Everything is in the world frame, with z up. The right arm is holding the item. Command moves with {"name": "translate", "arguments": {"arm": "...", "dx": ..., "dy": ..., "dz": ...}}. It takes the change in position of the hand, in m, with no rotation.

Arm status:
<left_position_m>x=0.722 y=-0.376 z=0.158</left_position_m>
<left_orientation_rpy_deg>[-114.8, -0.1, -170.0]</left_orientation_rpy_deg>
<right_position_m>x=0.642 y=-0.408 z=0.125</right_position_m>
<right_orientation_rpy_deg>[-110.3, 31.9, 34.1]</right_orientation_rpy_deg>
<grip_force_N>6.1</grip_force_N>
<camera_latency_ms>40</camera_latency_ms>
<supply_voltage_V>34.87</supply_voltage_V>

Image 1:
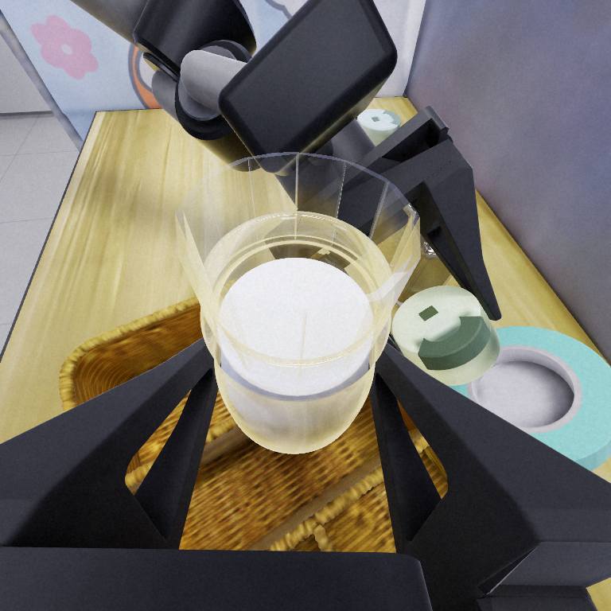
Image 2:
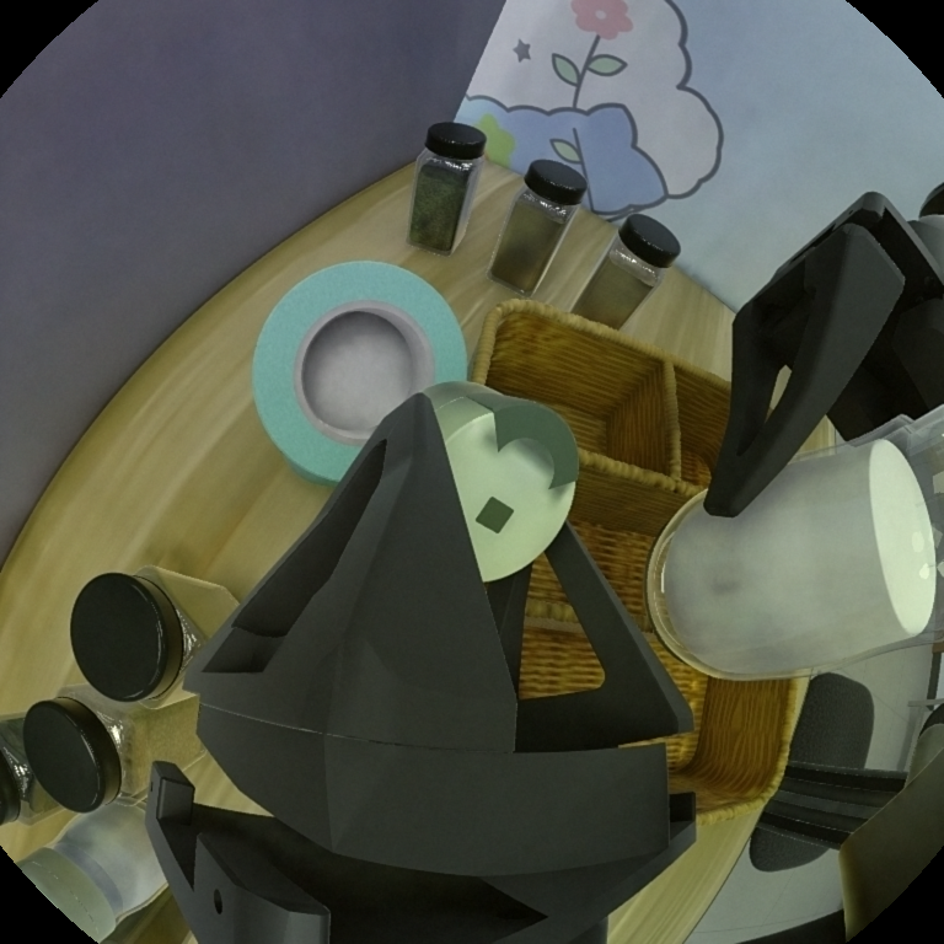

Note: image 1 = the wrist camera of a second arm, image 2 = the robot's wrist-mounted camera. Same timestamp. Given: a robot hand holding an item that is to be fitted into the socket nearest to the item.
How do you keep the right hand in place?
{"name": "translate", "arguments": {"arm": "right", "dx": 0.000, "dy": 0.000, "dz": 0.000}}
